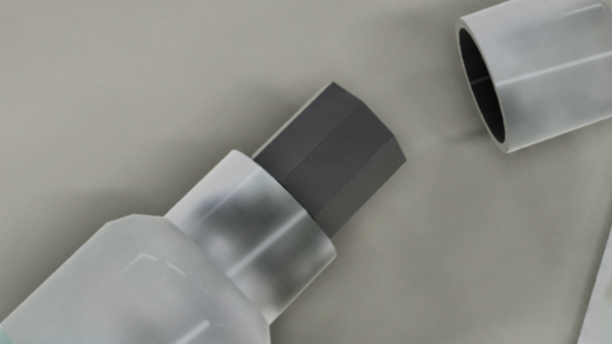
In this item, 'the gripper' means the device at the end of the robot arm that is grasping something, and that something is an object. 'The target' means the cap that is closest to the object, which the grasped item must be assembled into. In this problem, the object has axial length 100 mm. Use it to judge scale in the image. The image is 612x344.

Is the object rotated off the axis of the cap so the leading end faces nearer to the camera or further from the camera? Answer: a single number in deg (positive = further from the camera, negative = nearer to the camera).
11
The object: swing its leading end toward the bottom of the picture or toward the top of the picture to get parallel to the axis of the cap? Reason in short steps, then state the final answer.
Leading end at (364, 122)
30 mm back along its center line: (240, 246)
If it were straight, that would be at (199, 180)
The difference has a component of 75.0 px toward the bottom of the picture
At about 5.95 px/mm, that's 75.0 / 5.95 = 12.6 mm
Its back end leans asin(12.6 / 30) = 25° that way, so its leading end points toward the top of the picture
So: down
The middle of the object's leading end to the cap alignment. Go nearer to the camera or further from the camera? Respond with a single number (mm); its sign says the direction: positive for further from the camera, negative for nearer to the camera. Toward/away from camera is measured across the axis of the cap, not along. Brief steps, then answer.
Leading end at (364, 122), cap at (481, 85)
Gap along the axis ≈ 21.4 mm
Pushed straight in, it lands at (479, 82)
Its miss has a component of 0.6 px further from the camera
Scale that way ≈ 1.02 px/mm
Offset = 0.6 / 1.02 = 0.6 mm
So: -0.6
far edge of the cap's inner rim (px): (471, 88)
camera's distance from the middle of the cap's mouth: 19.8 cm
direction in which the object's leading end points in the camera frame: [0.69, -0.67, 0.26]
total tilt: 27 degrees
